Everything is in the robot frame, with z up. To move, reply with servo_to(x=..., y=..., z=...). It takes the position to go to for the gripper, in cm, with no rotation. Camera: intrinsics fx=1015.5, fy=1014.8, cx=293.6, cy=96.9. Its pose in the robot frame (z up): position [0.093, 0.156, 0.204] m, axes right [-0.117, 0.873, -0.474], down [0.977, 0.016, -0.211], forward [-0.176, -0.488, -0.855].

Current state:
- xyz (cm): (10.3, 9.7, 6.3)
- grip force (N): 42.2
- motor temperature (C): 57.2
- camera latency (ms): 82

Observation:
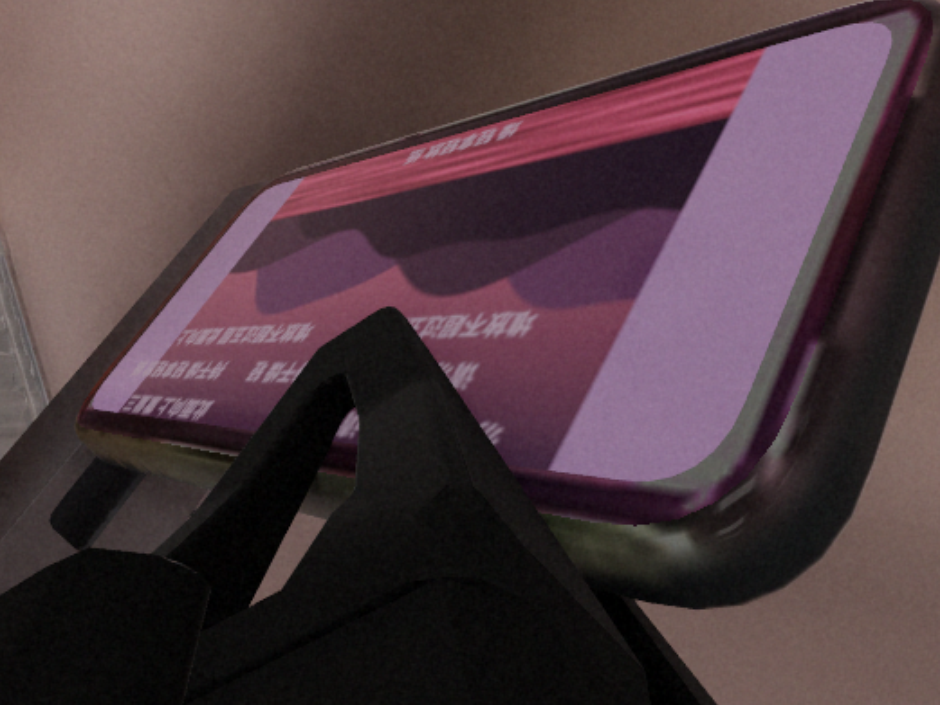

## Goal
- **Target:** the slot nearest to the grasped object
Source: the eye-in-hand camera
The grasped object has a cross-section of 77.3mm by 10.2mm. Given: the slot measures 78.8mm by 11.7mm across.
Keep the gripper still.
servo_to(x=10.3, y=9.7, z=6.3)
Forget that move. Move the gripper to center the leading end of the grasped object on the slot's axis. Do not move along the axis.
servo_to(x=12.1, y=10.0, z=6.2)
